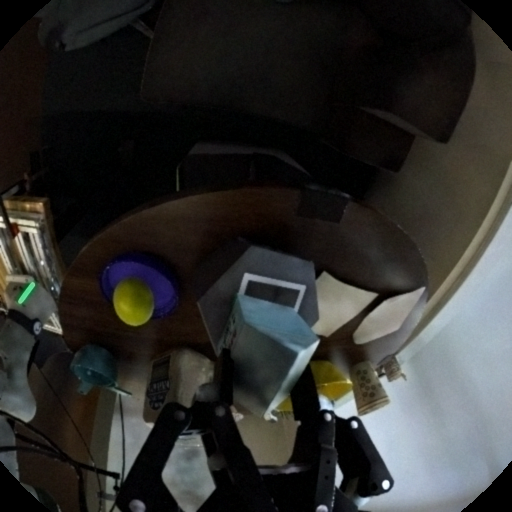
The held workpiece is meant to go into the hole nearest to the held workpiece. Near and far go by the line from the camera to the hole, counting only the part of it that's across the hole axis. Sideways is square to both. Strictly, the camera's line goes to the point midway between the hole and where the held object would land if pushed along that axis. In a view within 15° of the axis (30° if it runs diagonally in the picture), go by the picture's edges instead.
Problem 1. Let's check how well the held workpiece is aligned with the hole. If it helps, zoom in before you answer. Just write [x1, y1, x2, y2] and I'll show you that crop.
[170, 220, 390, 440]
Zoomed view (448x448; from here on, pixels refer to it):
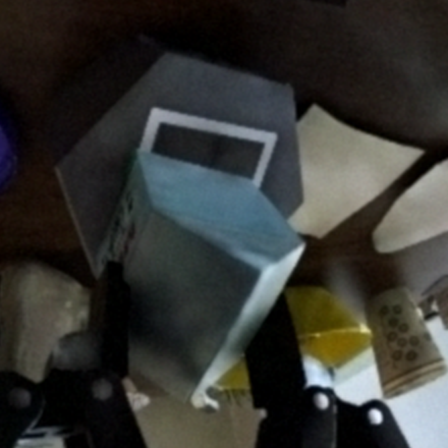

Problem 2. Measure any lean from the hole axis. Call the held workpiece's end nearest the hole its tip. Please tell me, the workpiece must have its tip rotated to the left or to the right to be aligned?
To the left.

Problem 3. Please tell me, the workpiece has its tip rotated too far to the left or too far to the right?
Too far to the right.

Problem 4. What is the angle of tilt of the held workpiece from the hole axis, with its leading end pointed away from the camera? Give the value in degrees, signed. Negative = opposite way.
8

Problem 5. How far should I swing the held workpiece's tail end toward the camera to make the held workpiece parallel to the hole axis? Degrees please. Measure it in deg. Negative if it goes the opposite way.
-8

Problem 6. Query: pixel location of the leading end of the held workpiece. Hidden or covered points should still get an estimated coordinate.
(173, 219)

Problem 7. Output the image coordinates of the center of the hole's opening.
(197, 190)

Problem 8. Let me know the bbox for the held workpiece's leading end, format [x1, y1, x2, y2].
[96, 146, 251, 280]

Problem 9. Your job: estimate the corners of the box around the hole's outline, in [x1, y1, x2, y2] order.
[124, 121, 265, 246]

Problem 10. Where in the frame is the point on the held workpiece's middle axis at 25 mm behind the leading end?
(184, 251)

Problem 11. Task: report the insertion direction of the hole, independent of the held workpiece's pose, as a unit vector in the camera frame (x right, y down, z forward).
[-0.35, -0.19, 0.92]

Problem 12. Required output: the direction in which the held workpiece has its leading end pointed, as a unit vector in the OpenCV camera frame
[-0.17, -0.16, 0.97]

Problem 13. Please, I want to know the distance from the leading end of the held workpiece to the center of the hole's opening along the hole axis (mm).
7

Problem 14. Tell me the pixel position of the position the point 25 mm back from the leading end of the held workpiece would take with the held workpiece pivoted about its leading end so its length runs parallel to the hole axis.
(197, 251)

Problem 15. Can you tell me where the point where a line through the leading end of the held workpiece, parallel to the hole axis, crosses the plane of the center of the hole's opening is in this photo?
(167, 211)

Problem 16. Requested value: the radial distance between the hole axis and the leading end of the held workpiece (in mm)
15
